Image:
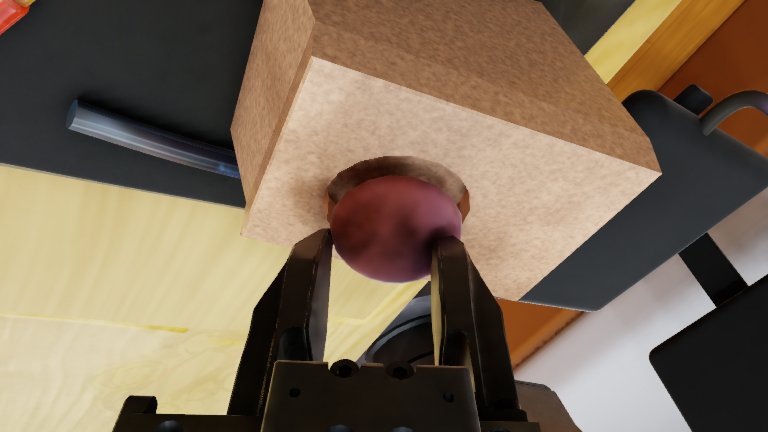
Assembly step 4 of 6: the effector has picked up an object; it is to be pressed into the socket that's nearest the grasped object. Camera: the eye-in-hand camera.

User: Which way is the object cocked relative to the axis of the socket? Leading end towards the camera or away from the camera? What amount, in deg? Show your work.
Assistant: Leading end at (396, 222)
10 mm back along its center line: (396, 246)
If it were straight, that would be at (396, 249)
The difference has a component of 3.2 px towards the camera
At about 2.0 px/mm, that's 3.2 / 2.0 = 1.6 mm
Its rear end leans asin(1.6 / 10) = 9° that way, so its leading end points away from the camera
So: away, 9°

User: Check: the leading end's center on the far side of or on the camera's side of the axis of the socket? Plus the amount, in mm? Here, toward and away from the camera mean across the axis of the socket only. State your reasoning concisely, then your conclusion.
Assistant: Leading end at (396, 222), socket at (396, 207)
Gap along the axis ≈ 3.3 mm
Pushed straight in, it lands at (396, 214)
Its miss has a component of 7.0 px away from the camera
Scale that way ≈ 2.07 px/mm
Offset = 7.0 / 2.07 = 3.4 mm
So: far side, 3.4 mm

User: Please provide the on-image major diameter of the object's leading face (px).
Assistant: 127 px

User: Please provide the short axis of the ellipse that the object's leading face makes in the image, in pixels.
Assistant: 93 px

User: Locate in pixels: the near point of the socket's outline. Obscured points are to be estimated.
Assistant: (395, 155)

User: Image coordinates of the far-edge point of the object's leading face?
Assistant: (396, 266)

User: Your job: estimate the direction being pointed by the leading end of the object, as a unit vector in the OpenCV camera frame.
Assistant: [0.01, -0.67, 0.74]
